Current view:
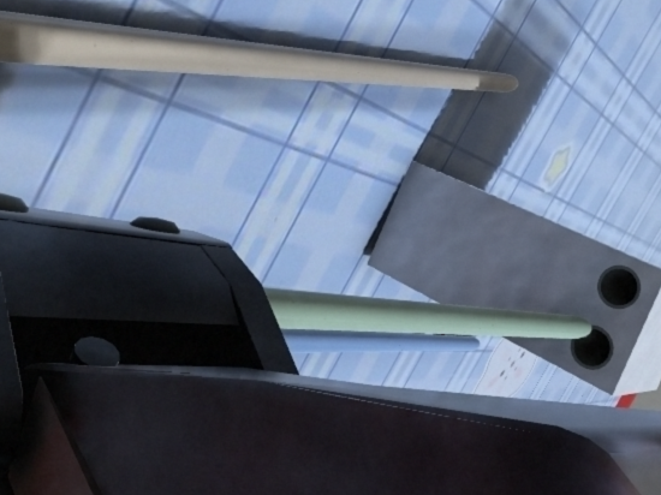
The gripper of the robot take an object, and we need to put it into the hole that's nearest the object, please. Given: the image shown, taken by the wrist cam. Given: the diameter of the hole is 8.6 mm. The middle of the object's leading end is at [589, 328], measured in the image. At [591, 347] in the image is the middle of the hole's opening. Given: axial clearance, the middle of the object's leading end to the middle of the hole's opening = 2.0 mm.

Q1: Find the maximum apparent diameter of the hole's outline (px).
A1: 38
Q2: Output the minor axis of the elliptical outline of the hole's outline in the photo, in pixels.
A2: 36
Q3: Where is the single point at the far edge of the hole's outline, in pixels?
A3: [573, 346]
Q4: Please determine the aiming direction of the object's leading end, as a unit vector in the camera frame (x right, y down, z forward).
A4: [0.72, 0.14, 0.68]
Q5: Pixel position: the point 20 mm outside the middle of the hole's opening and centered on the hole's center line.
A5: [564, 346]
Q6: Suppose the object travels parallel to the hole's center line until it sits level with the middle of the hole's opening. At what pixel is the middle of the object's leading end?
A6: [591, 328]
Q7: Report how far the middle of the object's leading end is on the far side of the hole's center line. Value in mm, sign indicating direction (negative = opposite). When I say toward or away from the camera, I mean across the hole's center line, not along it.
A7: 0.1
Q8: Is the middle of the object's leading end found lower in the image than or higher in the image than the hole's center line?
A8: higher
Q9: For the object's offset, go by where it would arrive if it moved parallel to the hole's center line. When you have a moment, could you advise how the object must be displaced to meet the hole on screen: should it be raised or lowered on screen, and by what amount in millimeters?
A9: Lowered, 4.4 mm
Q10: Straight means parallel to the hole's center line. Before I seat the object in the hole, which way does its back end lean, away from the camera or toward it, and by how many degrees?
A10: Away from the camera, by 18 degrees.
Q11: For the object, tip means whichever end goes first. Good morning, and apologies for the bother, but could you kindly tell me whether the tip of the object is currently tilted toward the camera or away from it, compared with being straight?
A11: Toward
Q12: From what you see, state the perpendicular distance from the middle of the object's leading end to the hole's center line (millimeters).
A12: 4.4
